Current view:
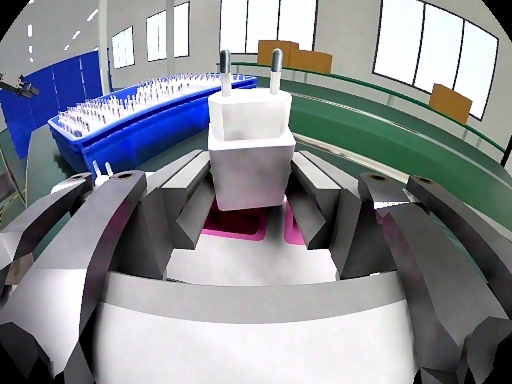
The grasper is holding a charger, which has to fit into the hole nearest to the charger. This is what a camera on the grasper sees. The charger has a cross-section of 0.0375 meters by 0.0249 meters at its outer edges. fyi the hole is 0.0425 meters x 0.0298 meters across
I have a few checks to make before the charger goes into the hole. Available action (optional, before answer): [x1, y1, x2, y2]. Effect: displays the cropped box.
[130, 0, 430, 300]
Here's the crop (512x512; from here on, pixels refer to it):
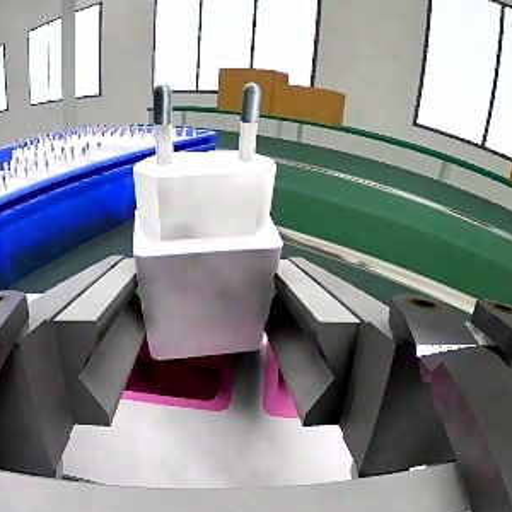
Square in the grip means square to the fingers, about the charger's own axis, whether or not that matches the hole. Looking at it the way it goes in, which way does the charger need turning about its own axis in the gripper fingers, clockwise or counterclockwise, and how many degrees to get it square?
8° clockwise
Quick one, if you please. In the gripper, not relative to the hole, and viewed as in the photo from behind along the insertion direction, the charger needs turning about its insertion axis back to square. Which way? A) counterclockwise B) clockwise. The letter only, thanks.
B
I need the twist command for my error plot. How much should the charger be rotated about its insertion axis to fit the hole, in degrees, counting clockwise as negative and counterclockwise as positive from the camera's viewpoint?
-16°
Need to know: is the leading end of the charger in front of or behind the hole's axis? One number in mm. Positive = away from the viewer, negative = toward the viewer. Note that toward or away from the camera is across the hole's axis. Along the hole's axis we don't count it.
+3
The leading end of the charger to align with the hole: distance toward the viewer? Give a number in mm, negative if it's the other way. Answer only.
+3
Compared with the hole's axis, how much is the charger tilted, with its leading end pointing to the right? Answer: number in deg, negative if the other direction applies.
-6
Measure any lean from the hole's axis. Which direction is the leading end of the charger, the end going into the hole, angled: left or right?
left
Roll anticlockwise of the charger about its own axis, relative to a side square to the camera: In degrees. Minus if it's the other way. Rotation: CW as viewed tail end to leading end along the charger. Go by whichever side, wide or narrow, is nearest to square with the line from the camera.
+8
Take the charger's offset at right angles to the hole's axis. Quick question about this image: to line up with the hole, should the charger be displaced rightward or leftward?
It should be displaced leftward.
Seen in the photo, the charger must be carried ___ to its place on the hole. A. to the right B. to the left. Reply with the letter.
B
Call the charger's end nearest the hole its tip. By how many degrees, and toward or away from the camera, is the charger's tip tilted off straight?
7 degrees, toward the camera.
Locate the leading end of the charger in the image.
[203, 328]
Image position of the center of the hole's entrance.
[163, 356]
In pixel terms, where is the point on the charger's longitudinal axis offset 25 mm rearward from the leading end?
[204, 273]
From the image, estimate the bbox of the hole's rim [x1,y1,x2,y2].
[99, 318, 226, 401]
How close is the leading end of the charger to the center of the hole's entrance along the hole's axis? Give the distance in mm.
8 mm
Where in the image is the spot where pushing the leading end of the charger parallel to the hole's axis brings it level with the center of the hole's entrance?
[204, 339]
